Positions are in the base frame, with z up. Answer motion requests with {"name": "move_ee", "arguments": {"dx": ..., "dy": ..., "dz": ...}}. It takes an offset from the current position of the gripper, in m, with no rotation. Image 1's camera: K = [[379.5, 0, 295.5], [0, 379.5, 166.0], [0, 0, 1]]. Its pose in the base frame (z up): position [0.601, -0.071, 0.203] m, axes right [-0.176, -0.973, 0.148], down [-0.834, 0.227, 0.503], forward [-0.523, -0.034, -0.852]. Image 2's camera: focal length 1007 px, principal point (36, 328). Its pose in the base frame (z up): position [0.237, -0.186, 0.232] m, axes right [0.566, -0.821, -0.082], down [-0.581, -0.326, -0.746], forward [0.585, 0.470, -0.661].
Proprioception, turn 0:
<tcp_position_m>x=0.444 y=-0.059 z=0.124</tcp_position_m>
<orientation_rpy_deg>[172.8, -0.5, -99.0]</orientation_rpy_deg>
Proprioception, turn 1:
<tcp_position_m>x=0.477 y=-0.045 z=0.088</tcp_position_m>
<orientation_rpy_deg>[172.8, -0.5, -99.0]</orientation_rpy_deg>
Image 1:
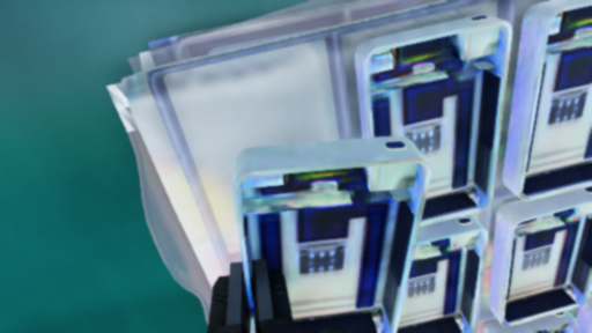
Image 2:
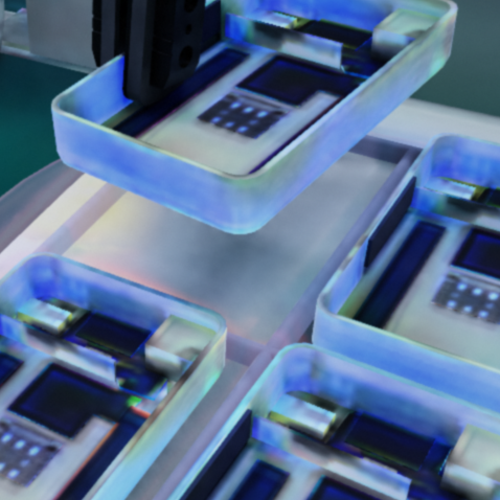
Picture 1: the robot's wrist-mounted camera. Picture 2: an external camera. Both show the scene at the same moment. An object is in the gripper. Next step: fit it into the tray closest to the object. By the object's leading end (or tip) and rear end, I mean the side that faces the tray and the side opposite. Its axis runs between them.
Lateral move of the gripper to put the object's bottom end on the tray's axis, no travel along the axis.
{"name": "move_ee", "arguments": {"dx": 0.017, "dy": 0.014, "dz": 0.000}}
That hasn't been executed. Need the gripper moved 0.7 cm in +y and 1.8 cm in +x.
{"name": "move_ee", "arguments": {"dx": 0.018, "dy": 0.007, "dz": 0.000}}
